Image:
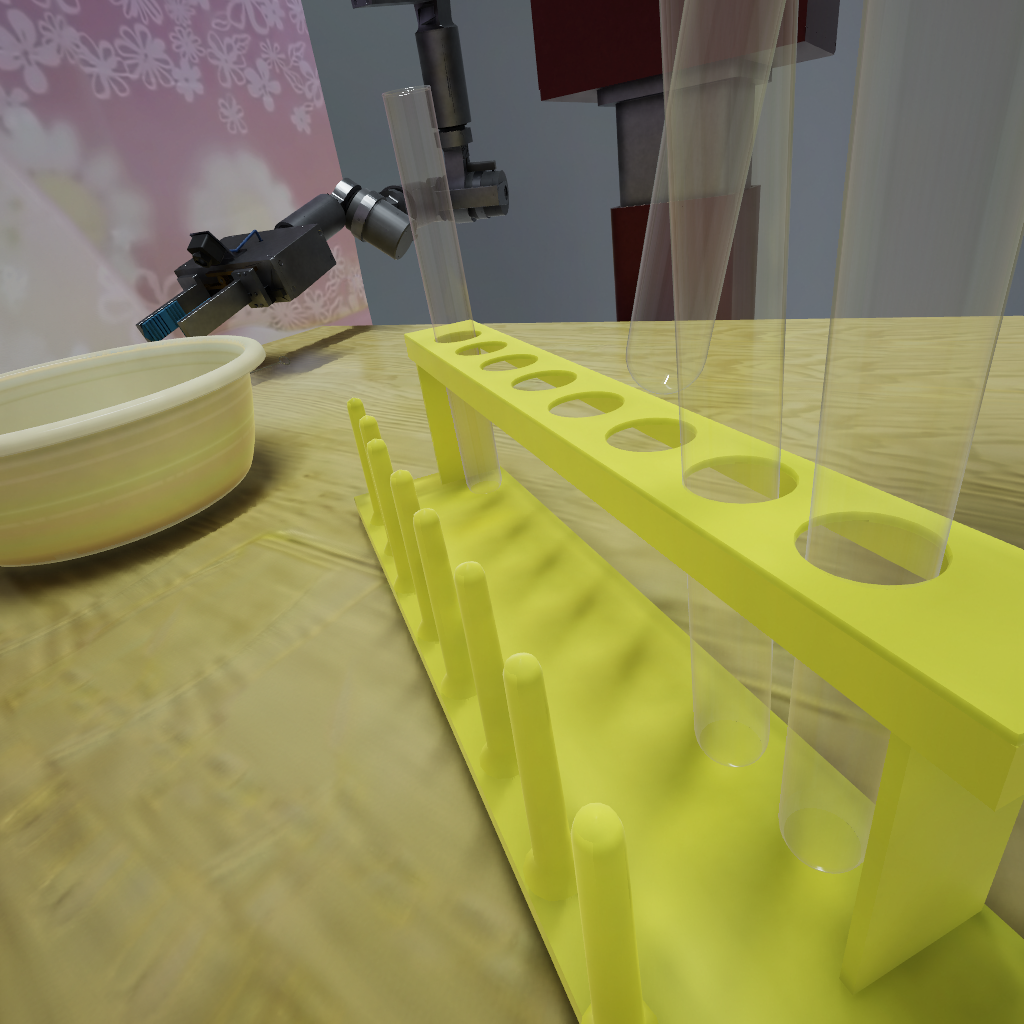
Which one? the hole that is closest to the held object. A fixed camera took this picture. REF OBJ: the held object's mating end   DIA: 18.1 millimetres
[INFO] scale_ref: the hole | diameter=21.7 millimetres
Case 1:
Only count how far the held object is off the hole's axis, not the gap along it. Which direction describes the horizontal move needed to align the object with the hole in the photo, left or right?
Left
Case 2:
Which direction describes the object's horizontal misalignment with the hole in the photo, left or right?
Right
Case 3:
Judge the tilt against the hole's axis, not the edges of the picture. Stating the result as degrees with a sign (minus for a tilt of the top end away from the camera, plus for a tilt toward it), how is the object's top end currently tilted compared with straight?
-6°
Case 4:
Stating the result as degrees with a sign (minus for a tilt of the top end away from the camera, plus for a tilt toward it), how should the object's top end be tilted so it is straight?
+6°
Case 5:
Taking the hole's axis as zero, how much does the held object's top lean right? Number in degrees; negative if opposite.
12
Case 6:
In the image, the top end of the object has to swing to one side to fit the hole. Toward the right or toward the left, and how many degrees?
Toward the left, 12°
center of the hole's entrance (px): (650, 433)
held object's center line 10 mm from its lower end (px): (666, 350)
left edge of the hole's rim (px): (605, 436)
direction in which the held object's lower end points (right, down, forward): [-0.10, 0.91, 0.41]
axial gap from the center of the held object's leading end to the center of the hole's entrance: 10 mm
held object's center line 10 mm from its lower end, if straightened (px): (657, 351)
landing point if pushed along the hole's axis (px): (659, 432)
